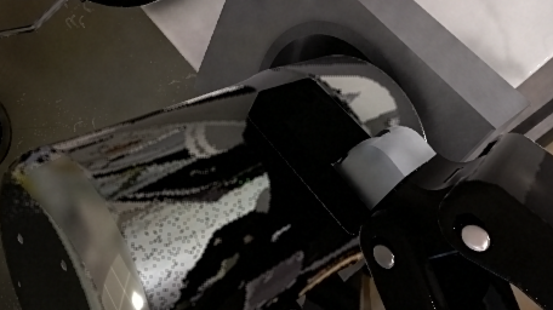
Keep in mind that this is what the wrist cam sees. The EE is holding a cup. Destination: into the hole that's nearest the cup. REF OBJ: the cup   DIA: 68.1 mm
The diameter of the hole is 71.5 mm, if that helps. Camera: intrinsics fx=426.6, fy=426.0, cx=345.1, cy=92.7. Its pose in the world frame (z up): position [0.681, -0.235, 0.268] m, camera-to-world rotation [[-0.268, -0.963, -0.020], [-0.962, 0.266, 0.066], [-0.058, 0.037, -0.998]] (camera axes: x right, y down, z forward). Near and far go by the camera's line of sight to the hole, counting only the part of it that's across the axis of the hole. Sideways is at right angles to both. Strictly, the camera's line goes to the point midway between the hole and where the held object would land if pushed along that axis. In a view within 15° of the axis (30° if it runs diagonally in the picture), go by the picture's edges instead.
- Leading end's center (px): [345, 145]
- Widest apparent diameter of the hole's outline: 179 px
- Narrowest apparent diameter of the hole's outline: 131 px
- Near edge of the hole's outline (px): [390, 93]
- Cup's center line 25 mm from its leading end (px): [300, 168]
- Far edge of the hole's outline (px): [270, 146]
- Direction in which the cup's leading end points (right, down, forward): [0.59, -0.20, 0.78]
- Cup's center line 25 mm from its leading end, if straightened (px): [299, 166]
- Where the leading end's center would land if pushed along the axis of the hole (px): [354, 141]
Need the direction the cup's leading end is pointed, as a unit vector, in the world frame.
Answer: [0.02, -0.57, -0.82]
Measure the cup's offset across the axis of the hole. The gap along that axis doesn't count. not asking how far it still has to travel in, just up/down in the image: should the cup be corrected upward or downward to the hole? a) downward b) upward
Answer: b
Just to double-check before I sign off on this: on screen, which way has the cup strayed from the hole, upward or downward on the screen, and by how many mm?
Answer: Downward, 11.2 mm
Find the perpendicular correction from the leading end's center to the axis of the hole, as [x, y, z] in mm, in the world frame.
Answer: [9.2, 11.2, -8.0]
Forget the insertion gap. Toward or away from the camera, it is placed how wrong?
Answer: Too much toward the camera
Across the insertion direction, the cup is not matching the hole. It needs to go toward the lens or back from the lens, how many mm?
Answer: Back from the lens, 12.2 mm.
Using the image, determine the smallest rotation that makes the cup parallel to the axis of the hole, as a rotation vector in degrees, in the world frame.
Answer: [-1, 1, -1]
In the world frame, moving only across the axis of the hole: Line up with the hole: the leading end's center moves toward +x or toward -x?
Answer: +x
